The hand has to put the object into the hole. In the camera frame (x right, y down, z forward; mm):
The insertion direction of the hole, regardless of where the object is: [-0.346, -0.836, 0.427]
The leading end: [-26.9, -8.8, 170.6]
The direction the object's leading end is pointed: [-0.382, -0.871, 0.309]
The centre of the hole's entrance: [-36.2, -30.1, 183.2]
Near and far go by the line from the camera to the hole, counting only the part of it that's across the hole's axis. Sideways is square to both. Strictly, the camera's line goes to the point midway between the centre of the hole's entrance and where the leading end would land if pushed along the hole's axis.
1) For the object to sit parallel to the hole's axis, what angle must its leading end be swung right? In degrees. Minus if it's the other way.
2
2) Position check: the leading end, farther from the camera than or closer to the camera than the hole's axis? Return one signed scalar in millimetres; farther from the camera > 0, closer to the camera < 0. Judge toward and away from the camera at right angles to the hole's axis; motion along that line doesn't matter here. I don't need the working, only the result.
-1.5
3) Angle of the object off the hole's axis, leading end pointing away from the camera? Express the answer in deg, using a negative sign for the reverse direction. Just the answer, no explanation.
-7
